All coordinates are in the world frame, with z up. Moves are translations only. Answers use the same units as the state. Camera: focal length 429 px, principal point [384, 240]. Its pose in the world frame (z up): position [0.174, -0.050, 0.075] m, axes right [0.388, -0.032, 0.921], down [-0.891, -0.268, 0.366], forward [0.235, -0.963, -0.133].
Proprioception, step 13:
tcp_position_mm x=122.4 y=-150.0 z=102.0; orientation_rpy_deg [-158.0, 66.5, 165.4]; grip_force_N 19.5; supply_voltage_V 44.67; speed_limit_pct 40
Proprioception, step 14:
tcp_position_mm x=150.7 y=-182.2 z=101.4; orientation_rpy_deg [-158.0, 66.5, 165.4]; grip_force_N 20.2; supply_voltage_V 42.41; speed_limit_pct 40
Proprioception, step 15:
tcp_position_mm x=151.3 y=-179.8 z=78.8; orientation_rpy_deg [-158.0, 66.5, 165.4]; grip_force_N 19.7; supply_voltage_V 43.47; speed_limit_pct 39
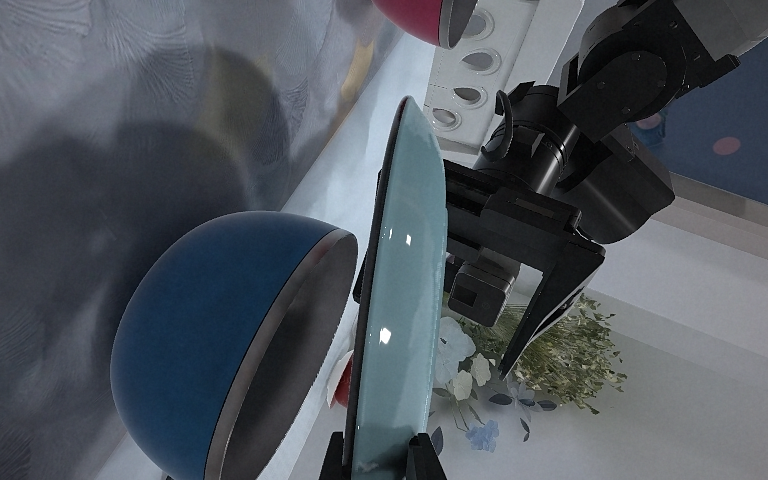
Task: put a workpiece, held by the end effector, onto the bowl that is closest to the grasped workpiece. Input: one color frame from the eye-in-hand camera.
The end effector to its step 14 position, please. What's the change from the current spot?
x=-0.6 y=-2.4 z=22.6

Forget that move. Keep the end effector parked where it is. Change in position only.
x=0.0 y=0.0 z=0.0
